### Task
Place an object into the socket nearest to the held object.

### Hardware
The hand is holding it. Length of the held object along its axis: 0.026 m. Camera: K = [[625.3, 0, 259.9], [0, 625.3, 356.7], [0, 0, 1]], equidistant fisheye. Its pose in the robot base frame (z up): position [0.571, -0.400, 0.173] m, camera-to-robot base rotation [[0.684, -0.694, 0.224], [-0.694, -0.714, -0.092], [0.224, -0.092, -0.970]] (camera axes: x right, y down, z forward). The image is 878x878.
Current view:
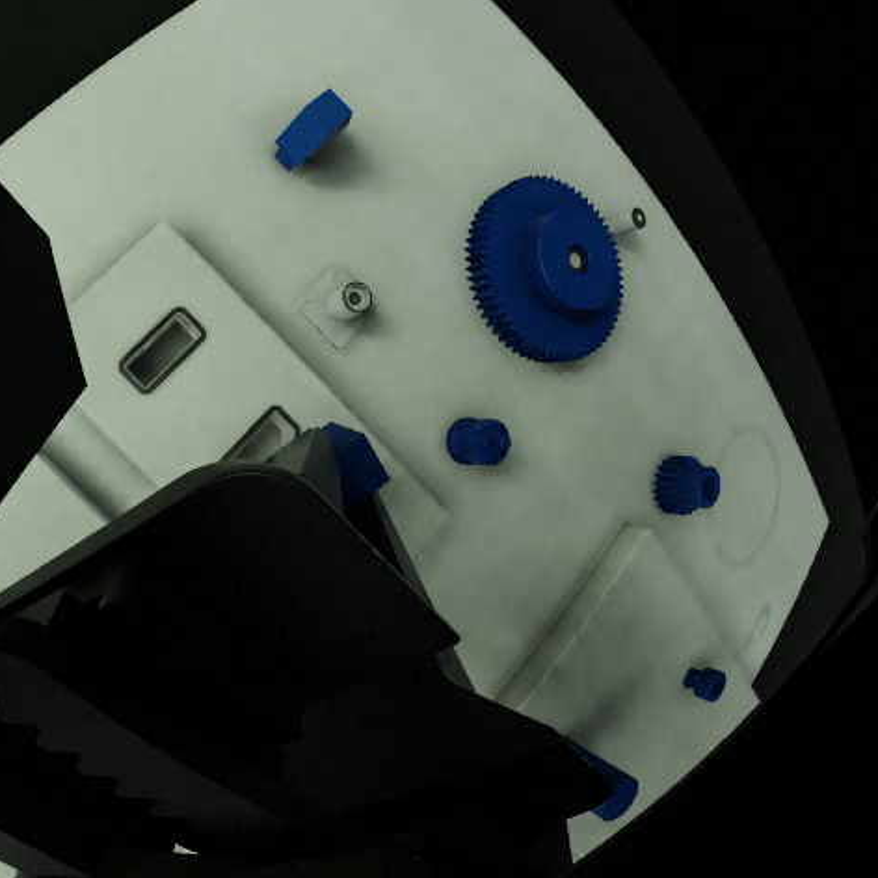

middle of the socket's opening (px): (264, 452)
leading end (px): (289, 461)
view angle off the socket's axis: 14°
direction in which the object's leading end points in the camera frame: [-0.32, -0.05, 0.95]
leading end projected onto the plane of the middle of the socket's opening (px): (274, 457)
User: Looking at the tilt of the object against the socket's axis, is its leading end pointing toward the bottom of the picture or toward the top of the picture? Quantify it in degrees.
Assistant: Hard to tell from this view: somewhere between 16° up and 13° down. I'd look again from closer, or from another side.
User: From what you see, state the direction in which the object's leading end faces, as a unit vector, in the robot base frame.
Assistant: [0.03, 0.17, -0.99]
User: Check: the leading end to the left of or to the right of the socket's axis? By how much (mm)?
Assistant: right, 2.5 mm
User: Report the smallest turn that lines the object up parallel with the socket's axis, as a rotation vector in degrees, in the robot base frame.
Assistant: [-10, 2, 0]
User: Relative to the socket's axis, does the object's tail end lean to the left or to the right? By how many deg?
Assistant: Unclear from this view: probably between 17° left and 12° right. I'd look again from closer, or from another side.
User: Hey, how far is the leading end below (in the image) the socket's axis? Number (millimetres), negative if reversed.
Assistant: 1.3
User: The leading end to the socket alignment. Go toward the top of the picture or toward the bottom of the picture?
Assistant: up
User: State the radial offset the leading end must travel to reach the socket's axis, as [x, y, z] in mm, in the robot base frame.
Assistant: [-0.8, 2.7, 0.0]
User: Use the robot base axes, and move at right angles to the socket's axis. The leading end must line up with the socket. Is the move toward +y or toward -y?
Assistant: +y
